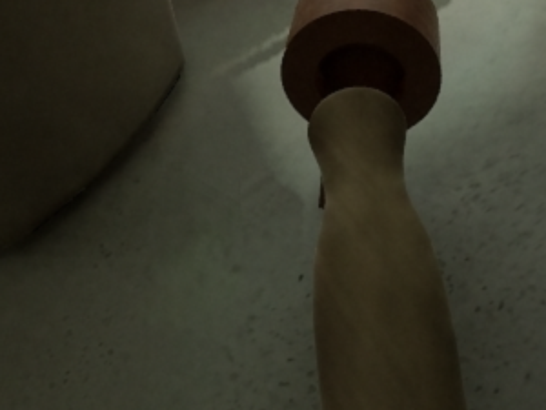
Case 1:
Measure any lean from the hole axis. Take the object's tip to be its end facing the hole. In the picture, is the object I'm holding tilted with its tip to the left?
Yes
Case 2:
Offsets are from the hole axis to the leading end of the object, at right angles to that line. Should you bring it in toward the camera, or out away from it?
Out away from it
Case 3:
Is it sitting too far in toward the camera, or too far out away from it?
Too far in toward the camera
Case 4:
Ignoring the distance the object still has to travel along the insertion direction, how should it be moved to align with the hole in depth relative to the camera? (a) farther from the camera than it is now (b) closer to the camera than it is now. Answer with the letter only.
a
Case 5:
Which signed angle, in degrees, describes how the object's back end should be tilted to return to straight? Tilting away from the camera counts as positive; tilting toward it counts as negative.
+2.7°
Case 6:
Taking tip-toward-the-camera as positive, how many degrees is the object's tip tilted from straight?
-2.7 degrees
